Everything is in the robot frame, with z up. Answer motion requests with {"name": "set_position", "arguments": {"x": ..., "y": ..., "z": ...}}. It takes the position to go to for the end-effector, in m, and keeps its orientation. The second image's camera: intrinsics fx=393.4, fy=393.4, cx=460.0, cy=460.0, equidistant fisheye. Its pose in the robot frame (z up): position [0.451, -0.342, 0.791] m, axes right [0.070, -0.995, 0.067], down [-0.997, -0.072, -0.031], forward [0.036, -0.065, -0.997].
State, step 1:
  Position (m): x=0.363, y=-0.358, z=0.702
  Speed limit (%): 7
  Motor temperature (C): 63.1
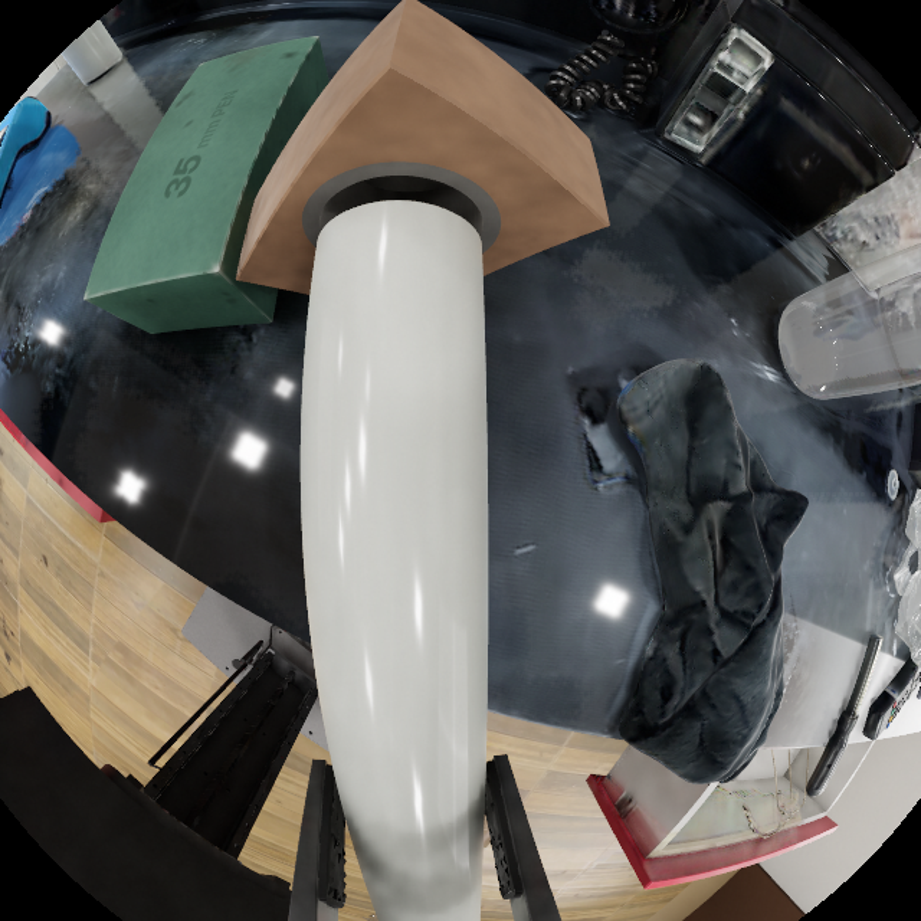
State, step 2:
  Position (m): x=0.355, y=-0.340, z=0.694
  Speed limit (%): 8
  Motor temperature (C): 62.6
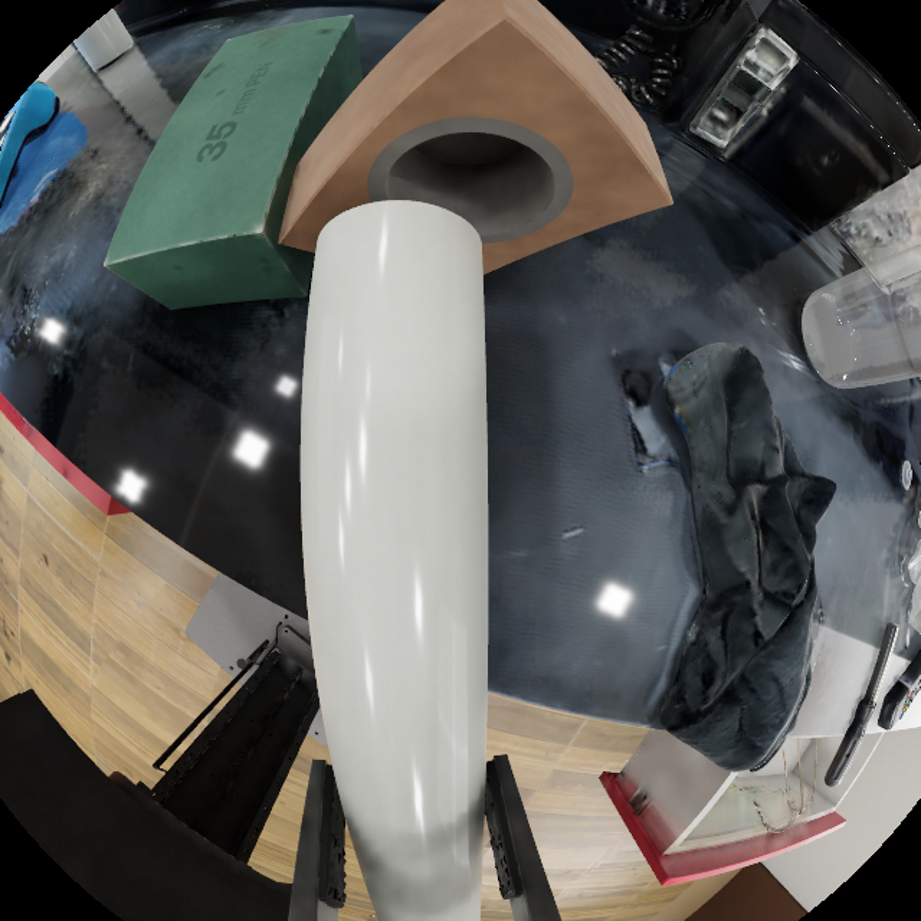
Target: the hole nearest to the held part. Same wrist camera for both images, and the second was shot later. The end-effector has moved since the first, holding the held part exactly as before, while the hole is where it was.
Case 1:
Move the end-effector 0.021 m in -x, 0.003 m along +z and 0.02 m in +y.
{"name": "set_position", "arguments": {"x": 0.334, "y": -0.320, "z": 0.697}}

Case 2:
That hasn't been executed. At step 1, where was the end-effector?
x=0.363, y=-0.358, z=0.702

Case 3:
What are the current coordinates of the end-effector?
x=0.355, y=-0.340, z=0.694
